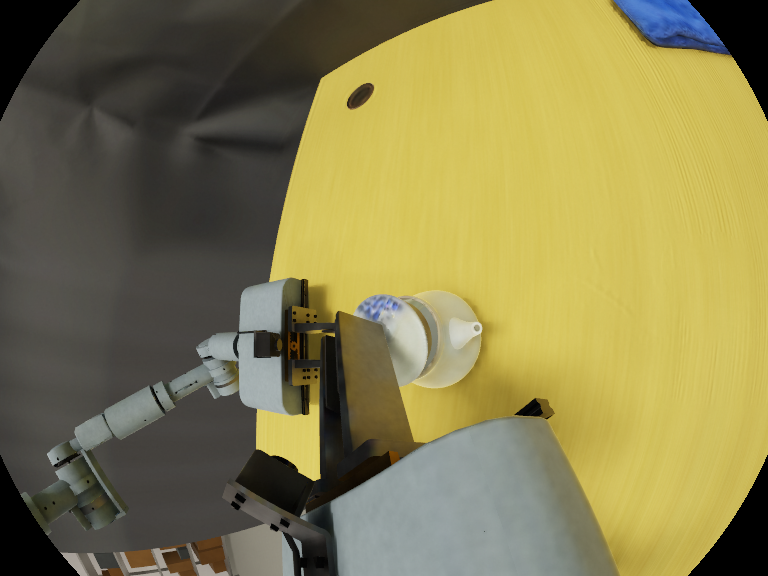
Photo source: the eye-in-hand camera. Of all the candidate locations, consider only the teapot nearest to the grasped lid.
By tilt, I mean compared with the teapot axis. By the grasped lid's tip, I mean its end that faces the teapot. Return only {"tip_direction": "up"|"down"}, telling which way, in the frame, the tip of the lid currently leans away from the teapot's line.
{"tip_direction": "up"}

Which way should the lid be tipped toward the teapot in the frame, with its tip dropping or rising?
dropping

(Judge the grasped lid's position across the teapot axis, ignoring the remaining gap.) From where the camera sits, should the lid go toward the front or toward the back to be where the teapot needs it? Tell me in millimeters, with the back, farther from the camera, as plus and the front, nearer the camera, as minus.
+2.6 mm

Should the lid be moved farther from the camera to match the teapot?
Yes

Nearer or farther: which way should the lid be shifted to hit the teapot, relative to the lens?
Farther
